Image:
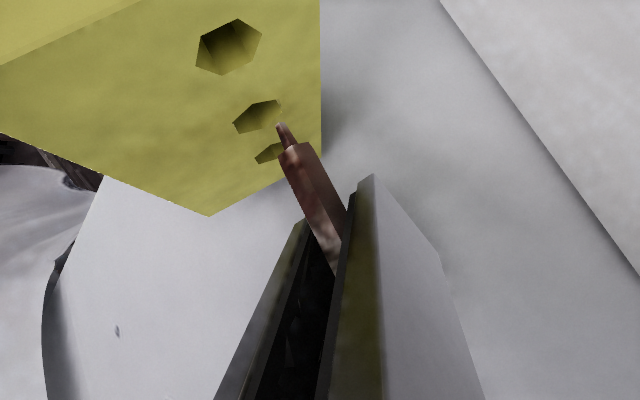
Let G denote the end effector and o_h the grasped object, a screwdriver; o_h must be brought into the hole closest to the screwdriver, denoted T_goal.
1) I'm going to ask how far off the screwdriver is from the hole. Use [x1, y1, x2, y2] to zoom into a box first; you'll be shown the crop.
[210, 80, 410, 280]
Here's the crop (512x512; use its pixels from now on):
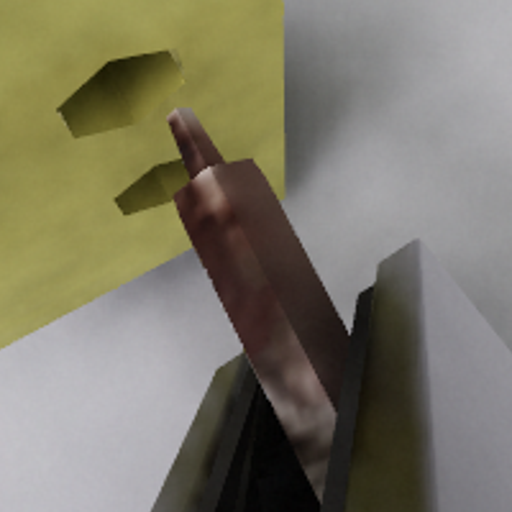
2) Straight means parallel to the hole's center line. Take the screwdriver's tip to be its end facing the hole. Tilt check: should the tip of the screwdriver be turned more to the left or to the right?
left
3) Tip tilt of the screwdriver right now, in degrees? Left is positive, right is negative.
-2°
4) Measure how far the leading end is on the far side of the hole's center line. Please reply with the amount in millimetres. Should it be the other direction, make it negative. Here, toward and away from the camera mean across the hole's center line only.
3.9
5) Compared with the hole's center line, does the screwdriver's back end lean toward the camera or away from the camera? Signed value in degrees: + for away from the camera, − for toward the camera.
-5
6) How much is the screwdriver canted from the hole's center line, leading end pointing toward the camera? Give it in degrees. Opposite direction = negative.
-5
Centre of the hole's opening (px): [124, 94]
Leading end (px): [179, 115]
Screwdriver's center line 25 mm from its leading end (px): [317, 388]
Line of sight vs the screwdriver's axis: 61°
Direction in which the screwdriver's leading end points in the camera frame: [-0.44, -0.86, 0.25]
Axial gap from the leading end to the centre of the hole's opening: 1.9 mm
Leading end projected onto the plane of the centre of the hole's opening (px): [168, 96]
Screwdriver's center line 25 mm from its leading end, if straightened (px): [331, 385]
